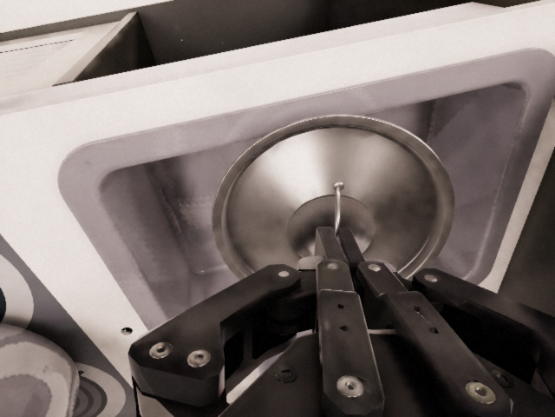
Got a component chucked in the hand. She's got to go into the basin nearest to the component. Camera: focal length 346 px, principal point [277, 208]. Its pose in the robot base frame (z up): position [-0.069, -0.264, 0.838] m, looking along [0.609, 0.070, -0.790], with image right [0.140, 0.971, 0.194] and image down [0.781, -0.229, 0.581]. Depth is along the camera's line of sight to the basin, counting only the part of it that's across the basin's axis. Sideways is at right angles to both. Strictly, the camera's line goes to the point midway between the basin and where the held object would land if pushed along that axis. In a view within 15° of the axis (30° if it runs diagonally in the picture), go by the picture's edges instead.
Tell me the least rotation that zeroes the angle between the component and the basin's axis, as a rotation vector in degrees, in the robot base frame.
[-12, 4, 0]
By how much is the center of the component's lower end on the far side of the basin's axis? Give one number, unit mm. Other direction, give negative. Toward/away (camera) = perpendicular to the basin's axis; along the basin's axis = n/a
-32.6
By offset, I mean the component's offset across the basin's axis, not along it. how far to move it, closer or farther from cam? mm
farther, 32.6 mm
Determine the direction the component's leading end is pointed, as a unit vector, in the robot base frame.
[0.07, 0.21, -0.98]
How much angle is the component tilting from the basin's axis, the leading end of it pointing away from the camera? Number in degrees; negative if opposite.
7
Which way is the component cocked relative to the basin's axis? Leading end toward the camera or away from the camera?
Away
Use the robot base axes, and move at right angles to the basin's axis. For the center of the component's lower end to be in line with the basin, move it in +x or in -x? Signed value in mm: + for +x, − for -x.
32.7
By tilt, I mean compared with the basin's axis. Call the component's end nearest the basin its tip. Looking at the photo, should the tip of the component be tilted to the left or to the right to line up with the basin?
To the left.
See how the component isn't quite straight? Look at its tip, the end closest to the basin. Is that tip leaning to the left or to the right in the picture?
Right
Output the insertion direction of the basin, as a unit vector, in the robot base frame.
[0.00, 0.00, -1.00]
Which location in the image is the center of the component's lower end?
[329, 221]
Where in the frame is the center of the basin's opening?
[329, 242]
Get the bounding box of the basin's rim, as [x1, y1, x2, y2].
[84, 76, 536, 355]
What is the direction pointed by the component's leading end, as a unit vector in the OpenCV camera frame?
[0.02, -0.56, 0.83]
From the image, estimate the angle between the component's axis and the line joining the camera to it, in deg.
37
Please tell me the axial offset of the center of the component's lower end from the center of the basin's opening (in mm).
17.9
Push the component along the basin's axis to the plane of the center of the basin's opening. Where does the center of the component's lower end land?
[319, 201]
